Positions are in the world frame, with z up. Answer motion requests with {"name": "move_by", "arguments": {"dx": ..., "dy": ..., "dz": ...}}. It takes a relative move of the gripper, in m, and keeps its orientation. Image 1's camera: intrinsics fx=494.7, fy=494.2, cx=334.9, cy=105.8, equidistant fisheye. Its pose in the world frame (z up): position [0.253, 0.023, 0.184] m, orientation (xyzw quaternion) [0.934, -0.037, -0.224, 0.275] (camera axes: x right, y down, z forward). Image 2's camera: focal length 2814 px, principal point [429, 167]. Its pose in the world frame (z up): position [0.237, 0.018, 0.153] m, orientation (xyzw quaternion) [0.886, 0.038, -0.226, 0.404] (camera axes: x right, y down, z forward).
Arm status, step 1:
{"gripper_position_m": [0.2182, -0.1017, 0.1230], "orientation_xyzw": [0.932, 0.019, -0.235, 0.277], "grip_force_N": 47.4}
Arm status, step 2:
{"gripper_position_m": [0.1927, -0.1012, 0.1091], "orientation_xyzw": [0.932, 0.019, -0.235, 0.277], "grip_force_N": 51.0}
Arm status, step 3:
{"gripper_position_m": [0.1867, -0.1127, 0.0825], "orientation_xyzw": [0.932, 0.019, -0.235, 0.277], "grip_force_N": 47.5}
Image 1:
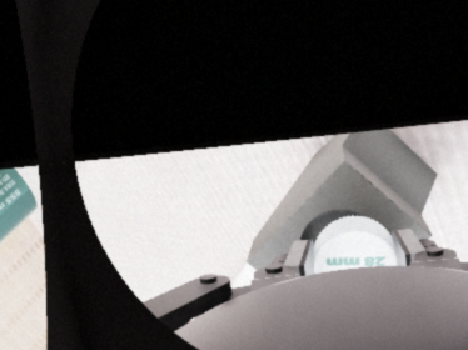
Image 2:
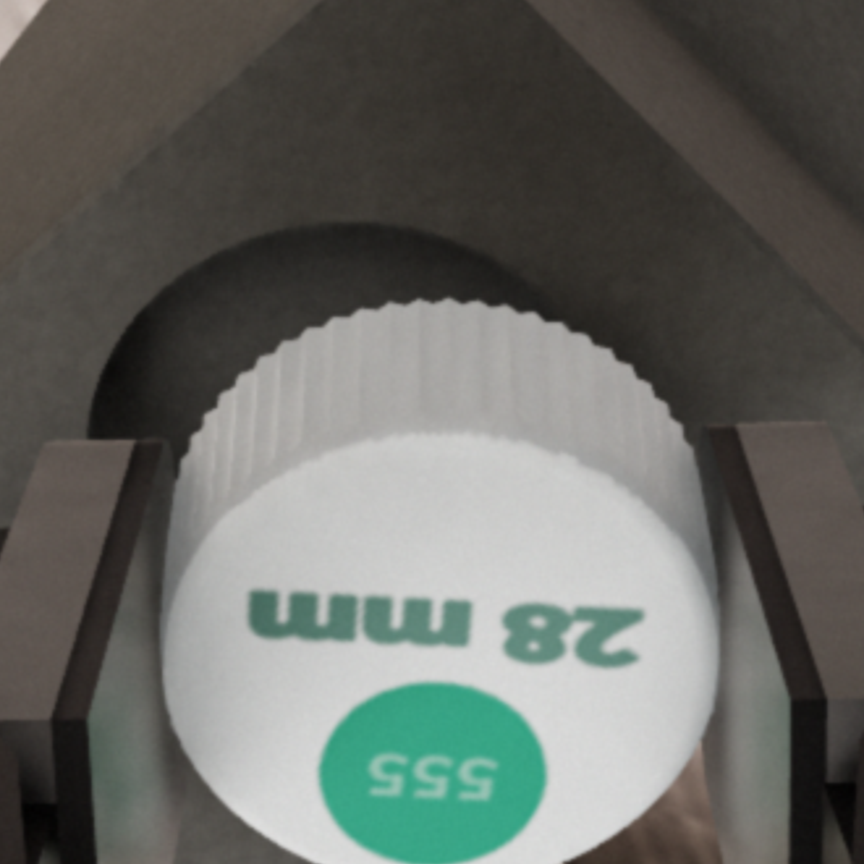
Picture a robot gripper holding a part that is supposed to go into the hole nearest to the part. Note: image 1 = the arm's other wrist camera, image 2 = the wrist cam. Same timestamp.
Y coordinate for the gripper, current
-0.1127

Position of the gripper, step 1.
[0.2182, -0.1017, 0.1230]

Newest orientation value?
[0.932, 0.019, -0.235, 0.277]

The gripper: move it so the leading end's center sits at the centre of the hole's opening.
{"name": "move_by", "arguments": {"dx": -0.0106, "dy": -0.0070, "dz": -0.0073}}
